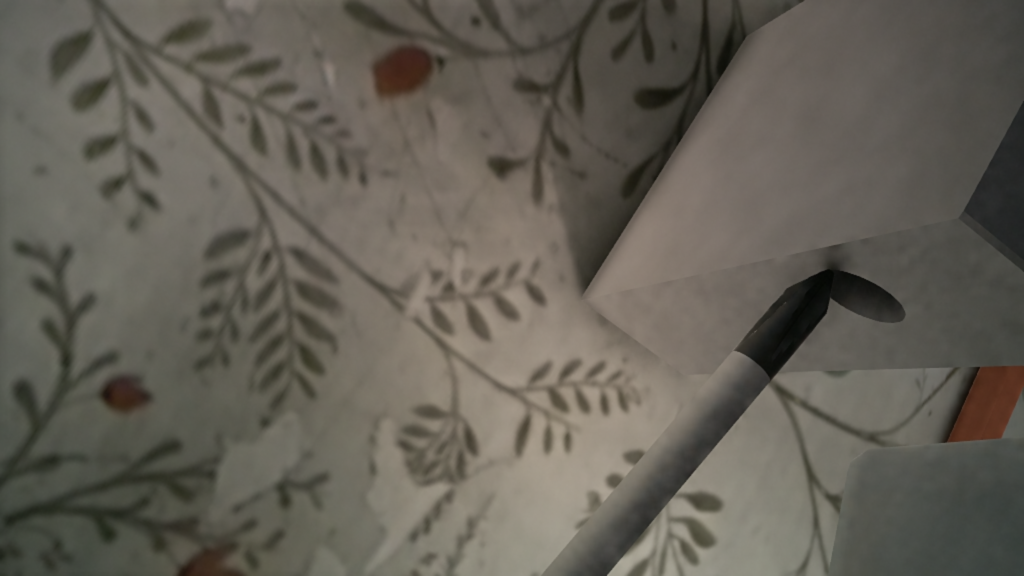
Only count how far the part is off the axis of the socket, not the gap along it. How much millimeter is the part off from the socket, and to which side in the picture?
4.2 mm to the left
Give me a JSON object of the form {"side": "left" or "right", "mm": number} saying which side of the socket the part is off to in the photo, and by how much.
{"side": "left", "mm": 4.2}
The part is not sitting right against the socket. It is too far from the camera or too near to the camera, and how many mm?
Too near to the camera, by 2.7 mm.
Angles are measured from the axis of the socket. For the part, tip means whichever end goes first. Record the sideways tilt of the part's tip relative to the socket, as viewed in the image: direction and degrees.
Right, 10°
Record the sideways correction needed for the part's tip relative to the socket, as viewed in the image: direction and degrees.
Left, 10°
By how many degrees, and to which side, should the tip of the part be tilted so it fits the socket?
10° to the left
